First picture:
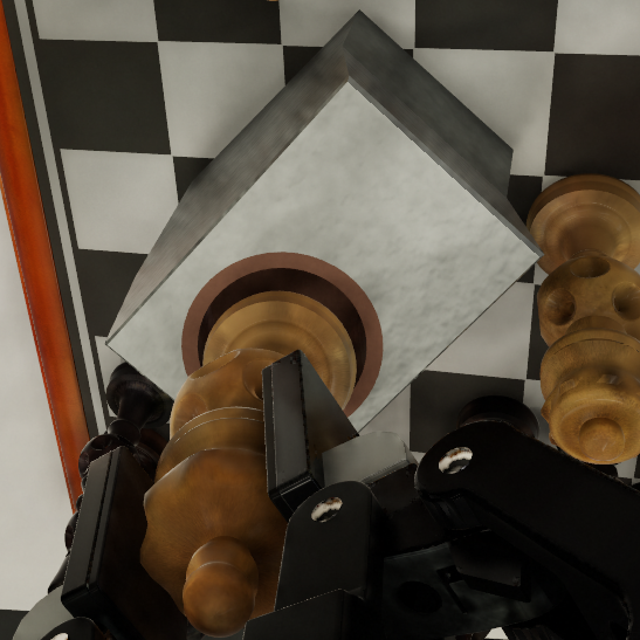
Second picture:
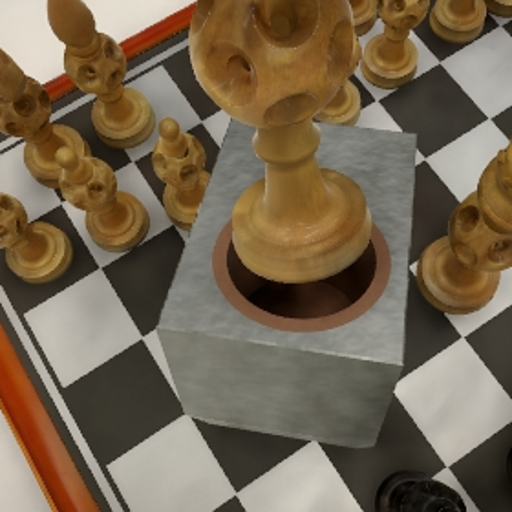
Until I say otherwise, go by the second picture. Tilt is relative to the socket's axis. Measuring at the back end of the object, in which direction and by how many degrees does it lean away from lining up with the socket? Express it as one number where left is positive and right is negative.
+9°
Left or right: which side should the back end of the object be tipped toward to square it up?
Right
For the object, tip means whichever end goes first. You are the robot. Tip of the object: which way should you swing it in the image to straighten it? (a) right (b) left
b
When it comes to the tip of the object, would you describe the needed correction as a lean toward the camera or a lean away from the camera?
Away
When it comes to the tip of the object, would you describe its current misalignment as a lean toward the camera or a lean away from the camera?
Toward
